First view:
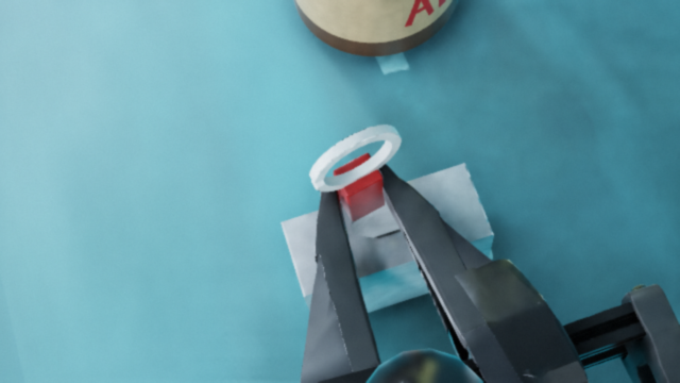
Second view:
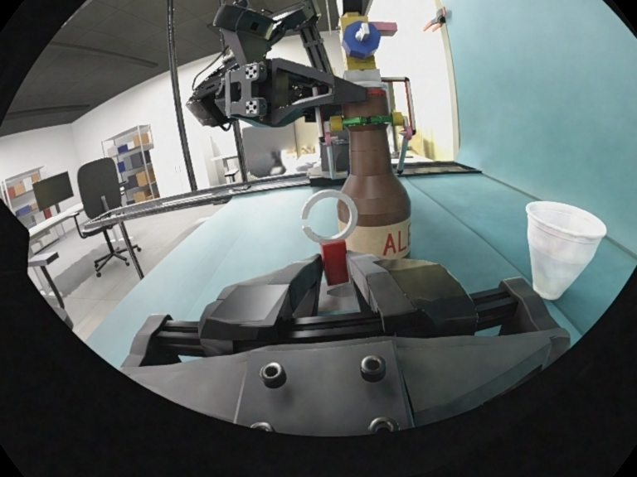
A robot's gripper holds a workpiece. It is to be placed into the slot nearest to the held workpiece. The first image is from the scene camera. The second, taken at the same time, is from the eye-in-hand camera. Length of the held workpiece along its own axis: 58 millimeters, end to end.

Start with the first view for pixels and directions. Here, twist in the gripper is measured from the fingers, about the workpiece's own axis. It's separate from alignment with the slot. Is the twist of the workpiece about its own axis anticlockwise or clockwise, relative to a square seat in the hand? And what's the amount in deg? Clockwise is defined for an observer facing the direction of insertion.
9.5 deg anticlockwise
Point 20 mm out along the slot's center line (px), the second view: (348, 261)
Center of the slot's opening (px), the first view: (390, 217)
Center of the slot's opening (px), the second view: (350, 290)
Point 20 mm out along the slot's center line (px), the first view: (389, 198)

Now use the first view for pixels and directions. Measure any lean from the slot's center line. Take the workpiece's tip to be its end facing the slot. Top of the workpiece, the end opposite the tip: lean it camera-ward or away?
Away
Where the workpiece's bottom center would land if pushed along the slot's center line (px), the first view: (362, 204)
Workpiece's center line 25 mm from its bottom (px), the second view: (332, 245)
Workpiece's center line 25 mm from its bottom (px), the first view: (358, 177)
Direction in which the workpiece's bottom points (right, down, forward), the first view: [0.07, 0.33, 0.94]

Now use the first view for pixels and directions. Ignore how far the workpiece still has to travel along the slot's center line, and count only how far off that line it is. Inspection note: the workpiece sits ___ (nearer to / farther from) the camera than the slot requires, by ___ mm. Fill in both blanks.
Farther from, 6.3 mm

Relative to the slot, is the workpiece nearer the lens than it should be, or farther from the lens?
Farther
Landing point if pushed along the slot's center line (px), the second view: (337, 284)
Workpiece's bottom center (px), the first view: (362, 201)
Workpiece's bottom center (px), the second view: (337, 280)
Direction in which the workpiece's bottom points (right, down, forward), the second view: [0.13, 0.90, 0.42]

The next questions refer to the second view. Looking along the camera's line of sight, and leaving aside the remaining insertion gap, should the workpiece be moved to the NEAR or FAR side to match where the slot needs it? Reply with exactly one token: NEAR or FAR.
NEAR

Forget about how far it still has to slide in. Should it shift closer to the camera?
Yes
